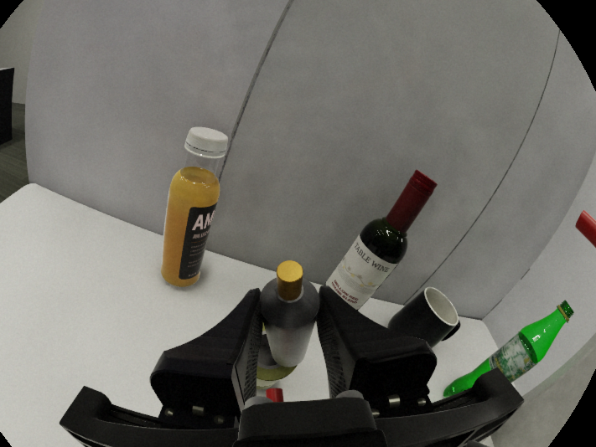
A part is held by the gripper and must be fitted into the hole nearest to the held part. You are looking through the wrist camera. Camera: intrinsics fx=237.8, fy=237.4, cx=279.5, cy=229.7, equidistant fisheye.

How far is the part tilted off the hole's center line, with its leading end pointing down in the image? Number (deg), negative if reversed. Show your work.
Leading end at (288, 351)
50 mm back along its center line: (288, 333)
If it were straight, that would be at (305, 333)
The difference has a component of 0.4 px up in the image
At about 1.45 px/mm, that's 0.4 / 1.45 = 0.3 mm
Its back end leans asin(0.3 / 50) = 0° that way
Answer: 0
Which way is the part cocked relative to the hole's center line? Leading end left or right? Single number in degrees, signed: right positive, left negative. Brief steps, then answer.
Leading end at (288, 351)
50 mm back along its center line: (288, 333)
If it were straight, that would be at (305, 333)
The difference has a component of 16.1 px left
At about 1.52 px/mm, that's 16.1 / 1.52 = 10.6 mm
Its back end leans asin(10.6 / 50) = 12° that way, so its leading end points right
Answer: +12
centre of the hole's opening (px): (269, 349)
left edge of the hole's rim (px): (251, 348)
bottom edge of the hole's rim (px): (268, 365)
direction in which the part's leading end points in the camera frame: [0.03, 0.68, 0.73]
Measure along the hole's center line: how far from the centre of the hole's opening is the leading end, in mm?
Hard to tell at this size: roughly 0 to 10 mm. A closer look would help.
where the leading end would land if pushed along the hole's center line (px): (287, 352)
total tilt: 12 deg
